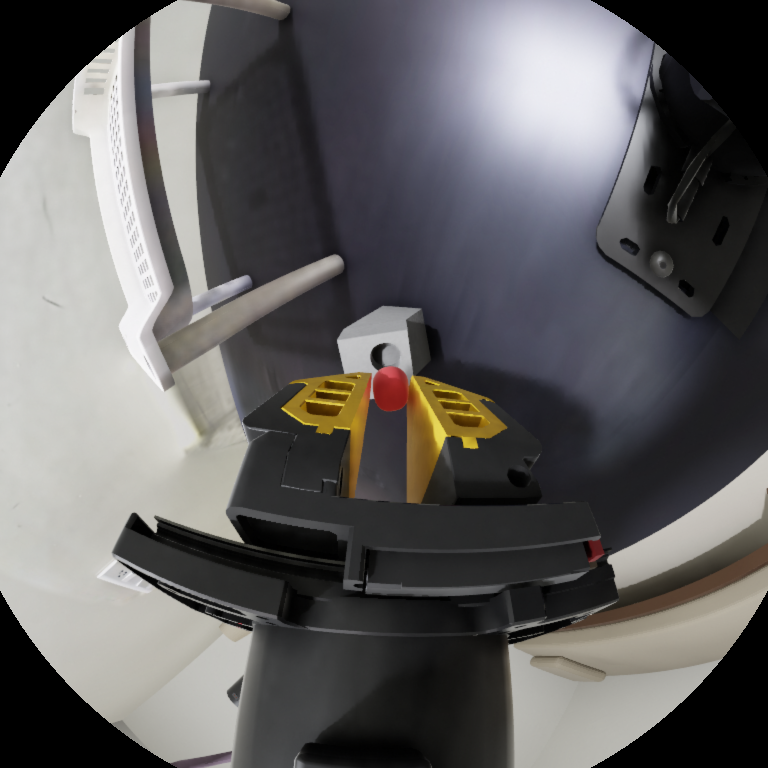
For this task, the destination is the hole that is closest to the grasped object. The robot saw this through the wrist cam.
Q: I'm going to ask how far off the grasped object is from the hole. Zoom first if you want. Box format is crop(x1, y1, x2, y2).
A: crop(350, 320, 450, 420)
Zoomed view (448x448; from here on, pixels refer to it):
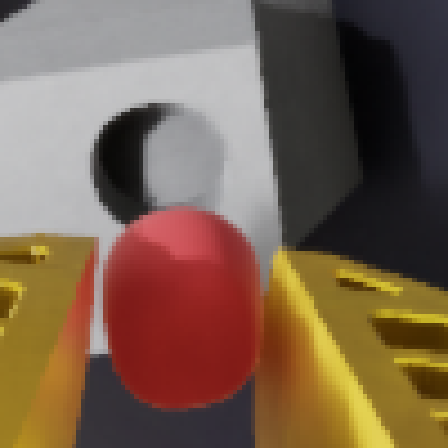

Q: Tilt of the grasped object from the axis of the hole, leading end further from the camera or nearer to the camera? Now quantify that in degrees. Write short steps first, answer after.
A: If it were straight, the grasped object would be seen about 25° from end-on
It's seen about 23° from end-on
Its back end leans 25 - 23 = 2° nearer to the camera, so its leading end points further from the camera
Answer: 2° further

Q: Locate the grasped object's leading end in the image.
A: [181, 279]

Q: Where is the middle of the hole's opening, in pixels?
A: [160, 169]

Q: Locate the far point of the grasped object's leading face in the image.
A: [178, 352]

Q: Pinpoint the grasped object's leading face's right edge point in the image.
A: [261, 283]

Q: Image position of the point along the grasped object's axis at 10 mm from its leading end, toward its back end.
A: [182, 320]

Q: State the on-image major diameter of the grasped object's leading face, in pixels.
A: 158

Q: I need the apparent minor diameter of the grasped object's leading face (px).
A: 144

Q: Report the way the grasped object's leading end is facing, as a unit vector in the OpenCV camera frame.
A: [0.01, -0.39, 0.92]

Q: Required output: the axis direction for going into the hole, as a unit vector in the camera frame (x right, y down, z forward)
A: [0.03, -0.42, 0.91]

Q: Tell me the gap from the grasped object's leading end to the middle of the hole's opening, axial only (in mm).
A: 33.7

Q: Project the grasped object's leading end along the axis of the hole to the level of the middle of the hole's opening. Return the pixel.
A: [184, 166]
